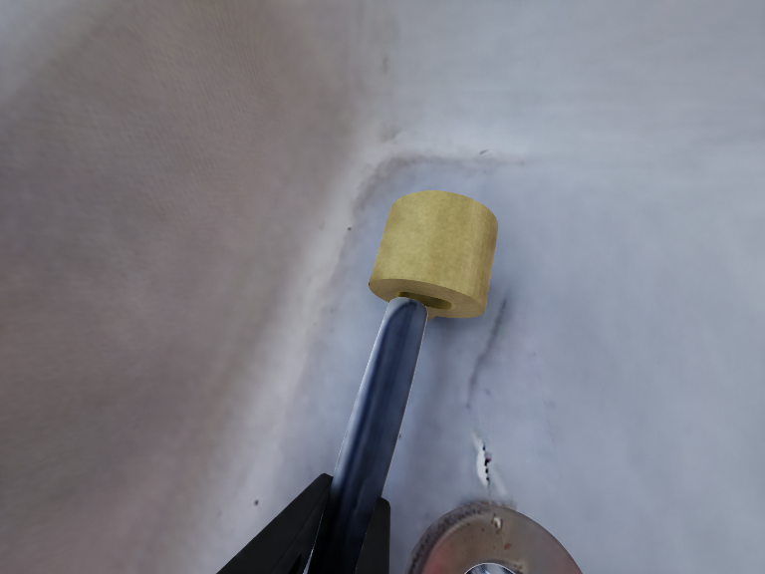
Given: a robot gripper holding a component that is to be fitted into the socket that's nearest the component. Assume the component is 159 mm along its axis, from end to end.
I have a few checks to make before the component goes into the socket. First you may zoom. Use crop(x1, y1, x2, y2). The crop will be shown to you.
crop(280, 240, 510, 470)
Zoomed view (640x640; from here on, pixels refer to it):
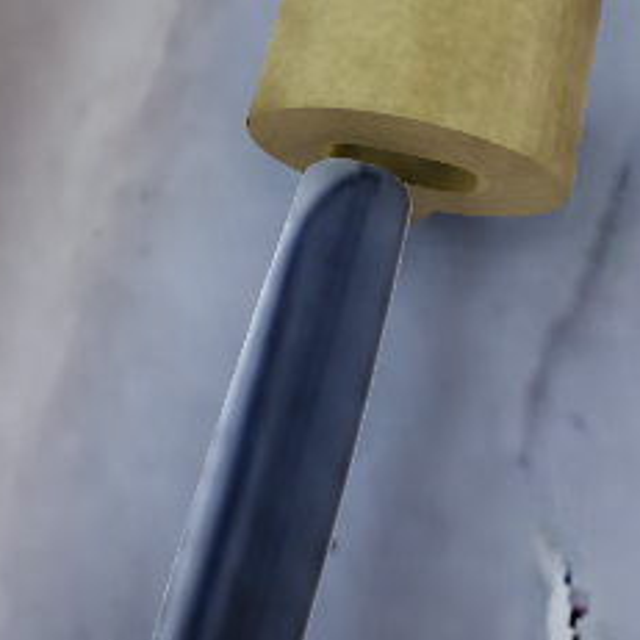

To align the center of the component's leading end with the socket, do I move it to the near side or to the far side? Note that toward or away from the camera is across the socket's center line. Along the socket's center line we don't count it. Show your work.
Leading end at [365, 165], socket at [401, 168]
Gap along the axis ≈ 1.5 mm
Pushed straight in, it lands at [368, 152]
Its miss has a component of 8.5 px to the near side
Scale that way ≈ 2.35 px/mm
Offset = 8.5 / 2.35 = 3.6 mm
Answer: Far side

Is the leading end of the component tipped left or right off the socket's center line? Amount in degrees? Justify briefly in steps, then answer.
Leading end at [365, 165]
30 mm back along its center line: [285, 441]
If it were straight, that would be at [298, 446]
The difference has a component of 14.8 px left
At about 9.95 px/mm, that's 14.8 / 9.95 = 1.5 mm
Its tail end leans asin(1.5 / 30) = 3° that way, so its leading end points right
Answer: 3° right

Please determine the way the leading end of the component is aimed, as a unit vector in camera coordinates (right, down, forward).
[0.30, -0.93, 0.23]

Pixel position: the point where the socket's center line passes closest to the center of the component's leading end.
[398, 180]
